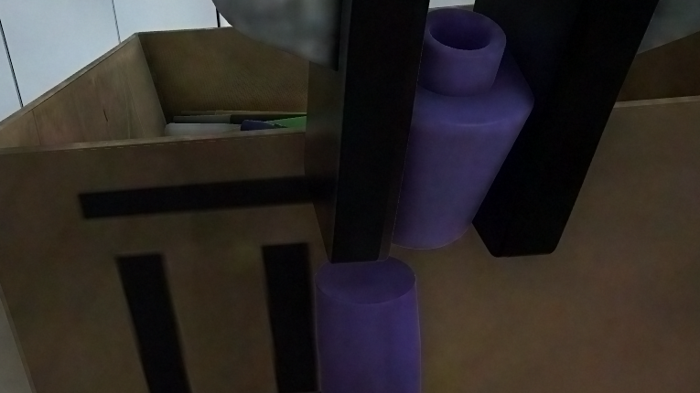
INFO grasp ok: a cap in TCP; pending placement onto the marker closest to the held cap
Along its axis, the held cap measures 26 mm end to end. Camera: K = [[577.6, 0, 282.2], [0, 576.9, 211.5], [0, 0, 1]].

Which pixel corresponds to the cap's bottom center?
(410, 204)
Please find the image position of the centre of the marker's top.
(364, 275)
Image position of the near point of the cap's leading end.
(407, 251)
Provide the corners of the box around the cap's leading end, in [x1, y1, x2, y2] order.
[350, 161, 471, 252]
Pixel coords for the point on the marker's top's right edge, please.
(416, 276)
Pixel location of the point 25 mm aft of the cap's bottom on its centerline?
(461, 37)
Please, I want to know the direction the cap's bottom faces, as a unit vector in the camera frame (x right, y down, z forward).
[-0.03, 0.65, 0.76]
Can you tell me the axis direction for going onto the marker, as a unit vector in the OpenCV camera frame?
[0.08, 0.91, 0.41]
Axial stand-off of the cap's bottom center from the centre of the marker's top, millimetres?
15.3 mm
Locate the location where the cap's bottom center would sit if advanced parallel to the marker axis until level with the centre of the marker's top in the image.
(409, 301)
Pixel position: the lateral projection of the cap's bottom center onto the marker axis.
(362, 184)
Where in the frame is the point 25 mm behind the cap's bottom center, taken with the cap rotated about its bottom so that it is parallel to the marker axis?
(413, 3)
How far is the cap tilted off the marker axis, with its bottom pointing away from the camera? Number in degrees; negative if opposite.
24
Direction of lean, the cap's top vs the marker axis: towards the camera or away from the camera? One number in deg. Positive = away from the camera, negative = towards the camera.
-24
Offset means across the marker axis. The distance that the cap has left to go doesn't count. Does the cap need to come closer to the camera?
No.
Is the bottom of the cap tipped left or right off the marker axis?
Left
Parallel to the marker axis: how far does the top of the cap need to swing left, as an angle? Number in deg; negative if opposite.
10
